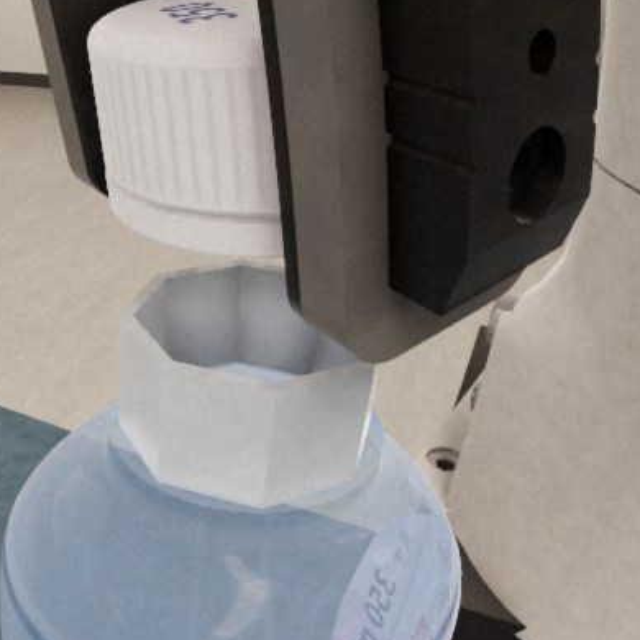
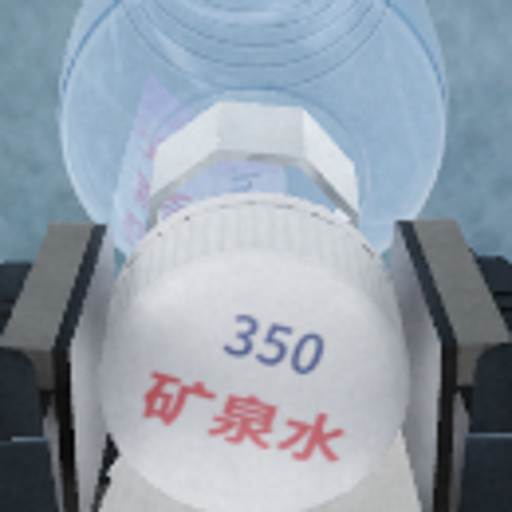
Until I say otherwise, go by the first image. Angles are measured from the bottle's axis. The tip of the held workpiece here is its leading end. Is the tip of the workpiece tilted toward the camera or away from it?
away
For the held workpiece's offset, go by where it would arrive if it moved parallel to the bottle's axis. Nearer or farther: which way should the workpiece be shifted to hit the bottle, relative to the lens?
Nearer
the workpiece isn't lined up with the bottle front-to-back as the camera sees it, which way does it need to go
forward, toward the camera
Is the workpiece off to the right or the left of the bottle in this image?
The right
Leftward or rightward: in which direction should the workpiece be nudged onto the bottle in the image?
Leftward
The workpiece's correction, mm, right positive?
-2 mm
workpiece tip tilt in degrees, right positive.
7
